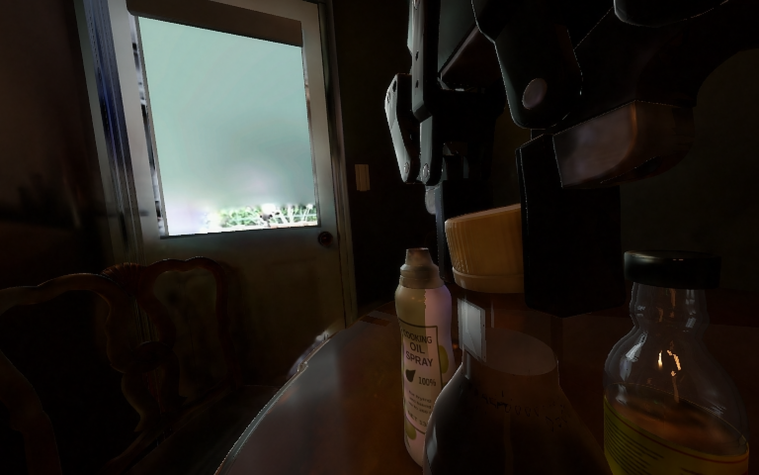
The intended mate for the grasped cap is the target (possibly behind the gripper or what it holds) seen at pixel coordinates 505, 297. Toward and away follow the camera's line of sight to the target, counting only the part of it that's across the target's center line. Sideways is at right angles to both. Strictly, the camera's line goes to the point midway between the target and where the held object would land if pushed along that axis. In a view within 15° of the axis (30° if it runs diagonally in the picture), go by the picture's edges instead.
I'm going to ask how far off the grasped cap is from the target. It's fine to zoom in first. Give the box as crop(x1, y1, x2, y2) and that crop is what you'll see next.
crop(420, 150, 630, 360)
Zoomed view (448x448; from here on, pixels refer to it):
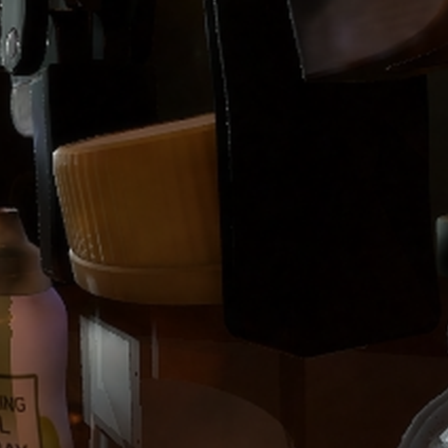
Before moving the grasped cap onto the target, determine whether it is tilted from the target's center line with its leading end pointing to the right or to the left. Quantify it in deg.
Right, 7.8 deg
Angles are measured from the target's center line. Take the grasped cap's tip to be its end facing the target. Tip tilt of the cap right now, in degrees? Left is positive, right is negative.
-7.8°
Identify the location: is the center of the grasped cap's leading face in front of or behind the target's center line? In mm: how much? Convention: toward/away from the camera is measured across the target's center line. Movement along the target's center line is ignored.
Behind, 2.4 mm
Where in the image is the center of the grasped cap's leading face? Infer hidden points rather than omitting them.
[194, 261]
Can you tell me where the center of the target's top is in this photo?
[181, 313]
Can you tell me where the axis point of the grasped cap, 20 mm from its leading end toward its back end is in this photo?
[168, 126]
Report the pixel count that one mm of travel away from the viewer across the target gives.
2.3
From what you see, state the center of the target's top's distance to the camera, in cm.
8.1 cm
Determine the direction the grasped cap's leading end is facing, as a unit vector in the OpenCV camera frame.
[0.22, 0.97, 0.07]
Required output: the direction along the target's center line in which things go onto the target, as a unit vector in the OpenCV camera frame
[0.07, 0.99, 0.07]
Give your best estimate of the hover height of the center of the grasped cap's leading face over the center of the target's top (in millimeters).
7.0 mm
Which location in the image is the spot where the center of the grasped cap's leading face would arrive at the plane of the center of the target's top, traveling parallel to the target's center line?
[195, 308]
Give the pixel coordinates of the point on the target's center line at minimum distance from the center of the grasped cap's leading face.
[180, 265]
